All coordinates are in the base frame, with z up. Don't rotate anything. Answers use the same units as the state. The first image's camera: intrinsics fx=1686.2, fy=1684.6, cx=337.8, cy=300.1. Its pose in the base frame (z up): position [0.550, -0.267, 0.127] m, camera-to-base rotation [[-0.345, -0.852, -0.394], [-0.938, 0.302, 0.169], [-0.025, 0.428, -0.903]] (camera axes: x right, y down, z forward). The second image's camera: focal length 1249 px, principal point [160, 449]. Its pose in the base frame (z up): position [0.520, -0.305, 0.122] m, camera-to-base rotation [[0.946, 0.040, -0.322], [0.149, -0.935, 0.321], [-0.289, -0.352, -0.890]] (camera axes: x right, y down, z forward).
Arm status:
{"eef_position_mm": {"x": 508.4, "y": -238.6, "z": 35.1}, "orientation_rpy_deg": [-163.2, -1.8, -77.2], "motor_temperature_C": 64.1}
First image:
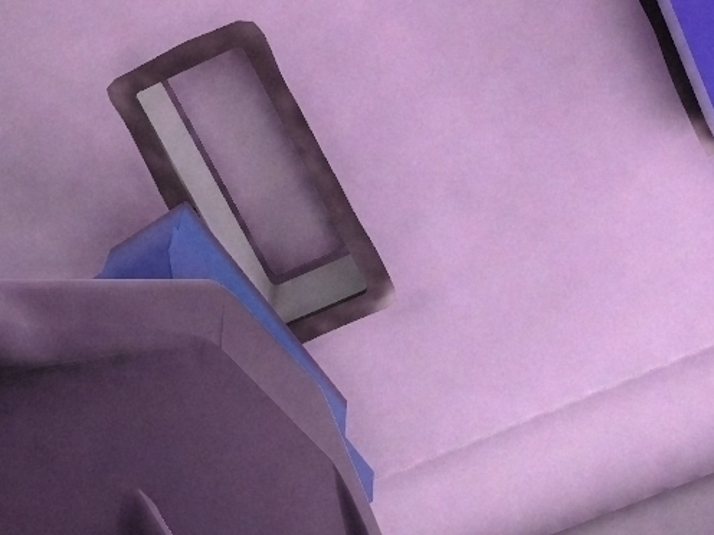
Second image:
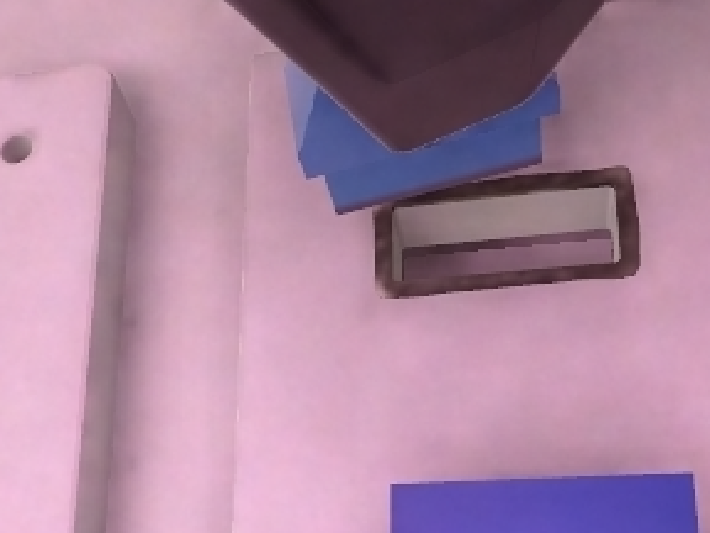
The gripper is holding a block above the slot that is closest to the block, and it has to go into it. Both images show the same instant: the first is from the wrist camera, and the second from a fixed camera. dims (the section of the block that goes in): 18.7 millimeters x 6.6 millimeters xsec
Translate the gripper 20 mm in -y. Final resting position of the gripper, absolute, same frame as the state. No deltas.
{"x": 508.4, "y": -258.6, "z": 35.1}
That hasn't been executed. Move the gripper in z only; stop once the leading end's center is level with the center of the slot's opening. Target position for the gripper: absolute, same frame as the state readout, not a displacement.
{"x": 508.4, "y": -238.6, "z": 28.4}
